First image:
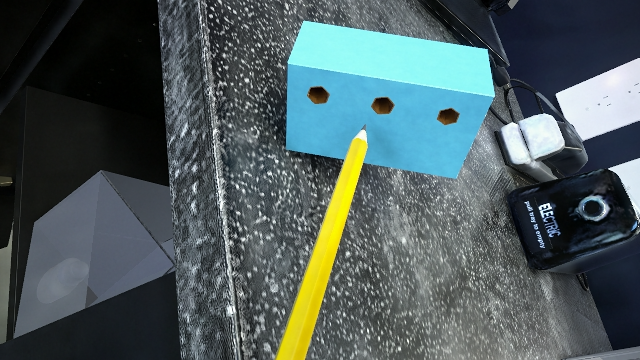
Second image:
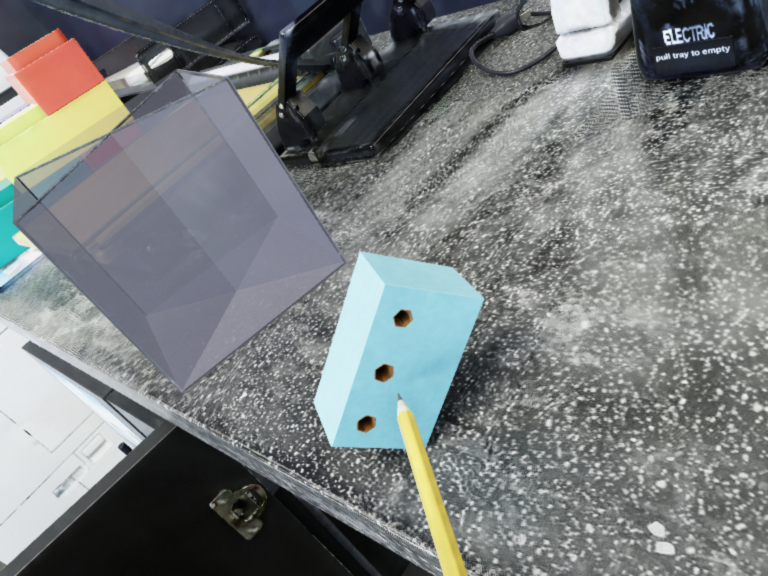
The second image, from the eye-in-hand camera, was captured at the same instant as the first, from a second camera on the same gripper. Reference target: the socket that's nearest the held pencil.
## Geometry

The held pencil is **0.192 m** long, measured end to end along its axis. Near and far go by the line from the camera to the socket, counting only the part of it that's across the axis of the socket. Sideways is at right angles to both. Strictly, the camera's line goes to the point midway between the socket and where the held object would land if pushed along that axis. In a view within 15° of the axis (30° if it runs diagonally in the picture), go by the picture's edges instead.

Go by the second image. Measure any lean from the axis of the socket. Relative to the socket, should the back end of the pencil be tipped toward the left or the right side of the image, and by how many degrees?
Toward the right side, 9.0 degrees

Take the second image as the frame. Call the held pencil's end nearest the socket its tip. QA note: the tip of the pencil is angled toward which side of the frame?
Right

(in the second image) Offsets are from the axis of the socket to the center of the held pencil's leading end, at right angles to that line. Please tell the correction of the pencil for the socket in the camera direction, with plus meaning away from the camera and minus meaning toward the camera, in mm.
-8.3 mm
